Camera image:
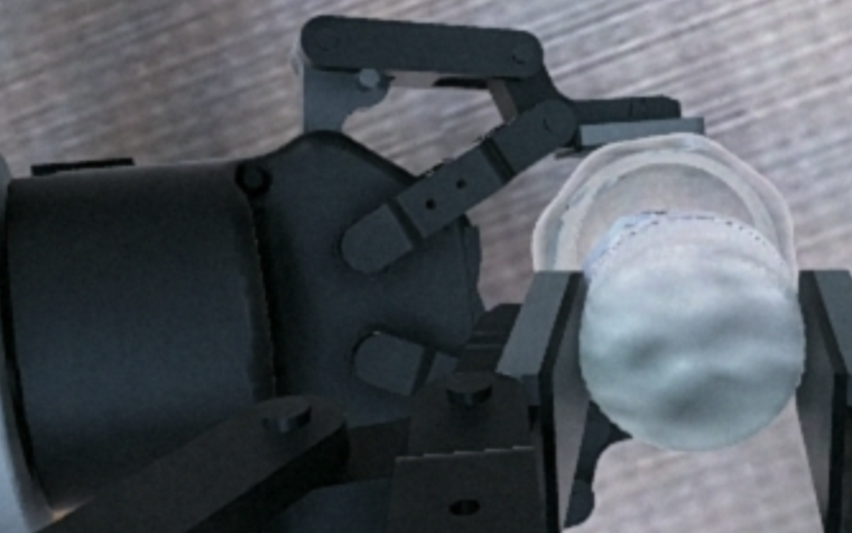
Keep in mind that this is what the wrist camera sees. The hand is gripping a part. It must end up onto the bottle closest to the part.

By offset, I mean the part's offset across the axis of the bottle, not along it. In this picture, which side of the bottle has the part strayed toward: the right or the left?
It has strayed toward the right.
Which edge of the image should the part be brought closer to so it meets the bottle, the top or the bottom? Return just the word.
top
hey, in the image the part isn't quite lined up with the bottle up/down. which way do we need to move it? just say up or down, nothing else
up
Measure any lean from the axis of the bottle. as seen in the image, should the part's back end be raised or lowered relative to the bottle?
it should be raised.
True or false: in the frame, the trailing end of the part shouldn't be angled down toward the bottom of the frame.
True
